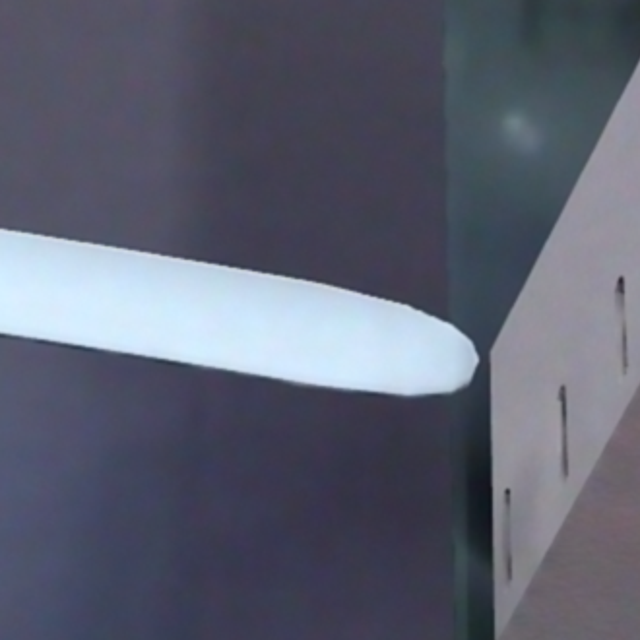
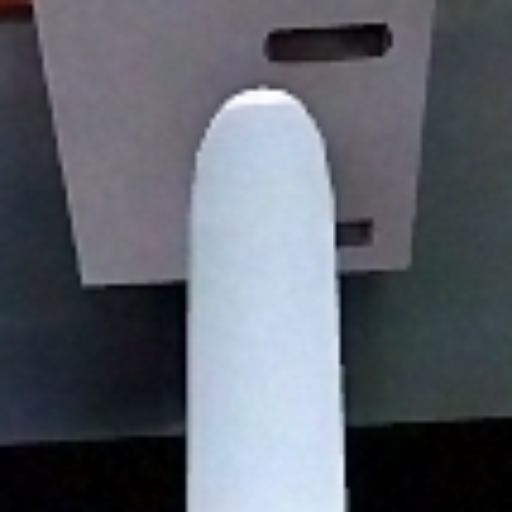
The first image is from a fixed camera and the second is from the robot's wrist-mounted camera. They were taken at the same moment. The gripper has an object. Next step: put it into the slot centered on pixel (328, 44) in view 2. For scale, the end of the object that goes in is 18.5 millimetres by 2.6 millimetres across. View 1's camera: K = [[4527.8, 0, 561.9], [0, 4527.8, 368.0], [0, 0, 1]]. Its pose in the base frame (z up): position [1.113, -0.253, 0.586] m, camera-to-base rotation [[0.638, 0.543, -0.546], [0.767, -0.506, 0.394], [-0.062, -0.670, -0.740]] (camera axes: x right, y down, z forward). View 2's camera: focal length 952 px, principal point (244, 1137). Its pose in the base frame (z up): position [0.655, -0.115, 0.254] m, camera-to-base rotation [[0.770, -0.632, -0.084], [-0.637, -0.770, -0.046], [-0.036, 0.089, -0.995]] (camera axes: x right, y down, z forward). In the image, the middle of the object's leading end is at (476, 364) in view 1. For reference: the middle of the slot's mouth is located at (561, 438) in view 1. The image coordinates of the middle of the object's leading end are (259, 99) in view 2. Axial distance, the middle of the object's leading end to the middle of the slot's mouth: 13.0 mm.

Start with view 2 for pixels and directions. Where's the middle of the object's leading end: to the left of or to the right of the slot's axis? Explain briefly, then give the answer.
Leading end at (259, 99), slot at (328, 44)
Gap along the axis ≈ 13.0 mm
Pushed straight in, it lands at (258, 48)
Its miss has a component of 69.6 px left
Scale that way ≈ 6.54 px/mm
Offset = 69.6 / 6.54 = 10.6 mm
Answer: left
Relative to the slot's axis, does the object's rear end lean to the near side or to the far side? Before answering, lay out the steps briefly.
If it were straight, the object would be seen about 24° from end-on
It's seen about 28° from end-on
Its rear end leans 28 - 24 = 4° to the far side, so its leading end points to the near side
Answer: far side
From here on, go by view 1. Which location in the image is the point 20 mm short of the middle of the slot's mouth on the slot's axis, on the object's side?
(431, 408)
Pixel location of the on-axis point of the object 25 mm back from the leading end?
(310, 336)
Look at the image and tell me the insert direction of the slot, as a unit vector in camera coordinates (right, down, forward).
[0.94, 0.22, 0.27]
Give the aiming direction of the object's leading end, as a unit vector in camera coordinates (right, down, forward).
[0.96, 0.17, 0.22]
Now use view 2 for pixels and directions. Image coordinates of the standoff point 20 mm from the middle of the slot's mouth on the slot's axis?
(332, 122)
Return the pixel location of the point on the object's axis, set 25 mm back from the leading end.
(261, 219)
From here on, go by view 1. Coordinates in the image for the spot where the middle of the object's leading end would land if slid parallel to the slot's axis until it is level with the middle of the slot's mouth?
(560, 383)
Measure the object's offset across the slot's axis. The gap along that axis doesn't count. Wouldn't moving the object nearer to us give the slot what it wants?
Yes
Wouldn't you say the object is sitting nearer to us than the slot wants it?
No
